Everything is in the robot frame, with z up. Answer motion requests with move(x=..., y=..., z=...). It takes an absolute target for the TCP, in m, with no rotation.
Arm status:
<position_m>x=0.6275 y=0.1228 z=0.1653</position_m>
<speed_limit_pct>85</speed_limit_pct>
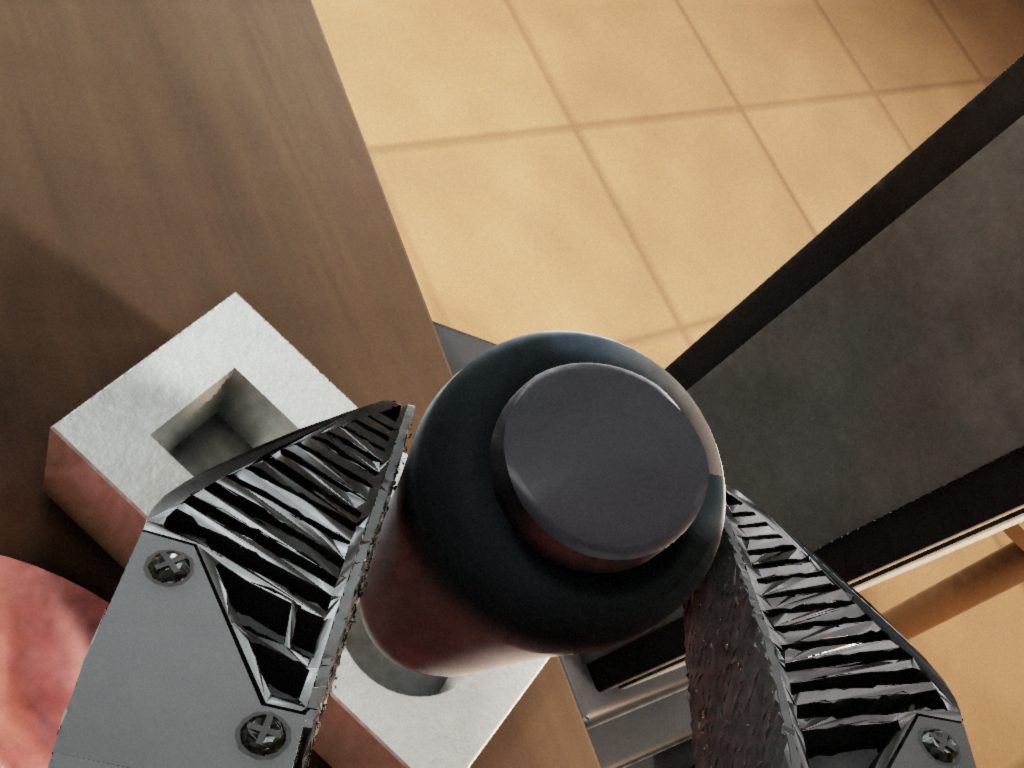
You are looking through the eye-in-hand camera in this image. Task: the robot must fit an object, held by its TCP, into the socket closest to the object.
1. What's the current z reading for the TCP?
0.1653 m
